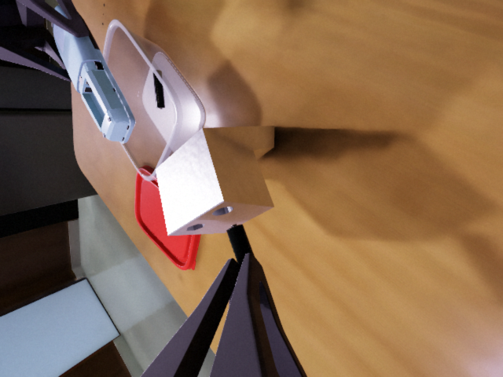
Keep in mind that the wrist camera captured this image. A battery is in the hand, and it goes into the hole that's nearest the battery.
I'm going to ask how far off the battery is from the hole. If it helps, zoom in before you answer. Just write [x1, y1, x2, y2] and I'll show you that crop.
[180, 190, 280, 290]
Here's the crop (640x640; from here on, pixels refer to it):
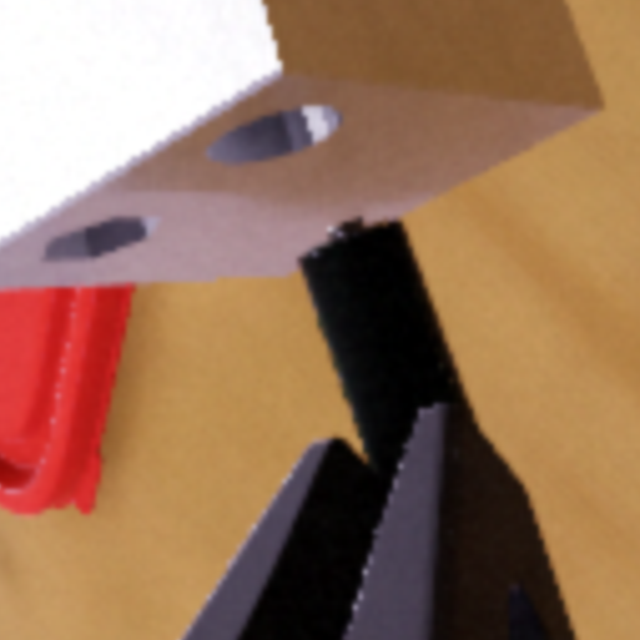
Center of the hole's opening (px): (274, 136)
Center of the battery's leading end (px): (344, 223)
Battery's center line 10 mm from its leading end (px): (382, 327)
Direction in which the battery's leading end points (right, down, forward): [-0.35, -0.93, 0.13]
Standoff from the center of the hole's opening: 9.9 mm
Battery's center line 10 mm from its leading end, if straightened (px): (375, 328)
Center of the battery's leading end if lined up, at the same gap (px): (303, 236)
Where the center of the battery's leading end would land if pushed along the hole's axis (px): (314, 123)
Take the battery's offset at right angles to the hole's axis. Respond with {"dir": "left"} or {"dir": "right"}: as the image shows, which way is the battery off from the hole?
{"dir": "right"}
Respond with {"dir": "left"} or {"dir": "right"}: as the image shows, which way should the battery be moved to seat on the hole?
{"dir": "left"}
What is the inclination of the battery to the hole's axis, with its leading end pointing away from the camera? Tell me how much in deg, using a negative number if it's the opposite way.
-13.2
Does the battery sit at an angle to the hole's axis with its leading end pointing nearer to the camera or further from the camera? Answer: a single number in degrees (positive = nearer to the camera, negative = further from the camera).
13.2
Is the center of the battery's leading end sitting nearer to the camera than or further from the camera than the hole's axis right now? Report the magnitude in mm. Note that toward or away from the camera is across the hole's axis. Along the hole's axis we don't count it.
Nearer, 0.3 mm
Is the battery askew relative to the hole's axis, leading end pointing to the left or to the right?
Left
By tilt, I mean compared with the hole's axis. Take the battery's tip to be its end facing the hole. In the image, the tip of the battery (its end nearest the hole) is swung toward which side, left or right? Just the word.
left
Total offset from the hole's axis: 3.8 mm
